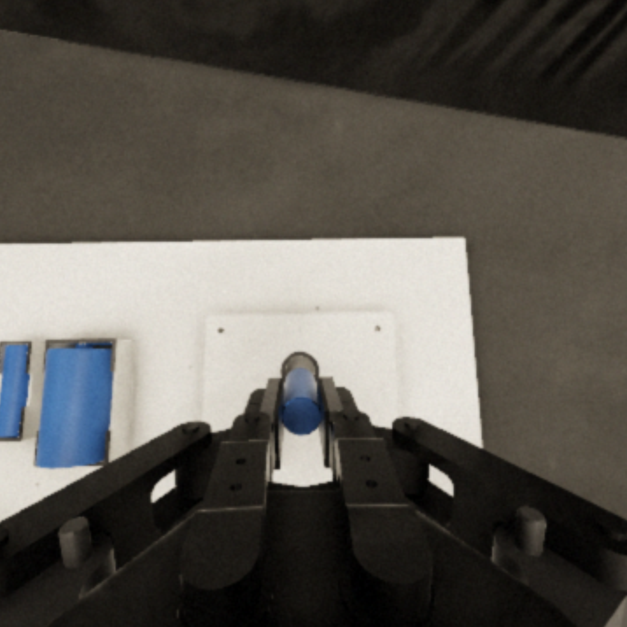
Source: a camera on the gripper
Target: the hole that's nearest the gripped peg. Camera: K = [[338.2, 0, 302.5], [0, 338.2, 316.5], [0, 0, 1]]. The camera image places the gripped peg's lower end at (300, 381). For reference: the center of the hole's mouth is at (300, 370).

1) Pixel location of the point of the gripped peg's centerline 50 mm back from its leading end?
(300, 416)
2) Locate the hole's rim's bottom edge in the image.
(299, 386)
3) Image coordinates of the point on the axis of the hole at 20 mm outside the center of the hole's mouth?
(299, 371)
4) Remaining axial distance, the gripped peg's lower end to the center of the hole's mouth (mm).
Unclear from nearly end-on: about 0 to 13 mm. A side view would settle it.
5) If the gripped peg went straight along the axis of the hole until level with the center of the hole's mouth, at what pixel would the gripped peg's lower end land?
(300, 381)
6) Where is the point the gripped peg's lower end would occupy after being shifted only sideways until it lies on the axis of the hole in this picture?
(299, 371)
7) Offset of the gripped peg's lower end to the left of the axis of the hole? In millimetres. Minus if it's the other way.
0
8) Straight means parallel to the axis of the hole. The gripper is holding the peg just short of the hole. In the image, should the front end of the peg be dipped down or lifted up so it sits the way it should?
down
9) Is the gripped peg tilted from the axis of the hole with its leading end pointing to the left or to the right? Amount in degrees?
left, 1°
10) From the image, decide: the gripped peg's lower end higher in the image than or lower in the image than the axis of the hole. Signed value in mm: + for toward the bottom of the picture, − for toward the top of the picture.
+6
